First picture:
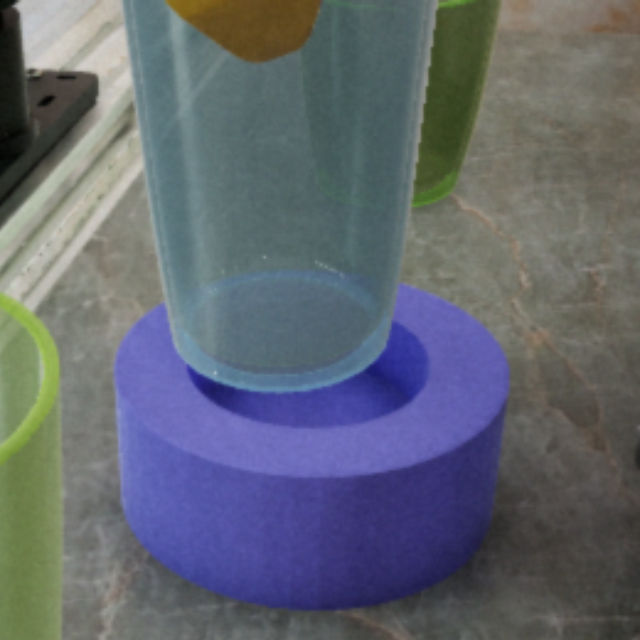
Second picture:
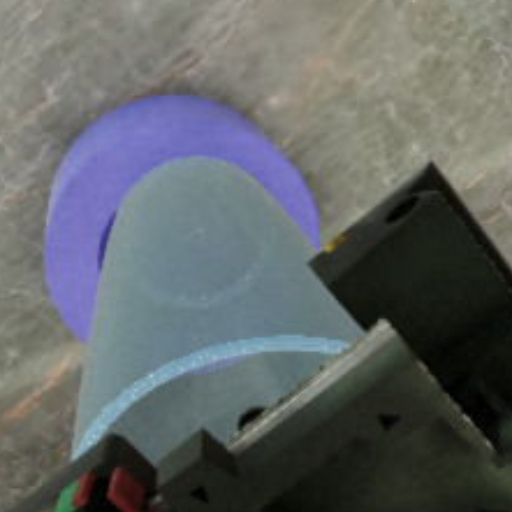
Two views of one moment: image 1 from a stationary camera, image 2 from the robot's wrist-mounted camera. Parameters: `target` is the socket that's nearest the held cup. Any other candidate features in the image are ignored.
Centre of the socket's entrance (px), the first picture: (306, 359)

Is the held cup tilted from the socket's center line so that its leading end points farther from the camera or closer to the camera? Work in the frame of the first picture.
Farther
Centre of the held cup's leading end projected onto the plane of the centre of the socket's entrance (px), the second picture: (194, 230)
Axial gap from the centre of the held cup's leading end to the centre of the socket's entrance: 4 mm
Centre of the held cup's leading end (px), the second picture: (195, 234)

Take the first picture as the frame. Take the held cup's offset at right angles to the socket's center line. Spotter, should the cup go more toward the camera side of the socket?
Yes

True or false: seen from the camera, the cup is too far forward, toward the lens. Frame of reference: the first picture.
False

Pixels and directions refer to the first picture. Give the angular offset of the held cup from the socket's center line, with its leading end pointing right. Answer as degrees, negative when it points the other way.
1
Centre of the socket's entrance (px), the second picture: (185, 259)
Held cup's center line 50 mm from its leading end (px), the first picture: (278, 183)
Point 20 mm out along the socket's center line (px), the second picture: (193, 282)
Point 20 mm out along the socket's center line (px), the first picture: (308, 300)
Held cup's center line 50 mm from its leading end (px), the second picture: (210, 297)
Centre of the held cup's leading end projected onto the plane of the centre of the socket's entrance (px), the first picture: (278, 342)
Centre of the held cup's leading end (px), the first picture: (279, 331)
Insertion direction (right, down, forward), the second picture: [-0.29, -0.36, 0.89]
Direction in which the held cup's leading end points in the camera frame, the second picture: [-0.24, -0.37, 0.90]

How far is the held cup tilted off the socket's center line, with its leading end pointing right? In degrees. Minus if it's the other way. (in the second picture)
3

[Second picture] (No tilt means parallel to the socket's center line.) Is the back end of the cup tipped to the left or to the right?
left
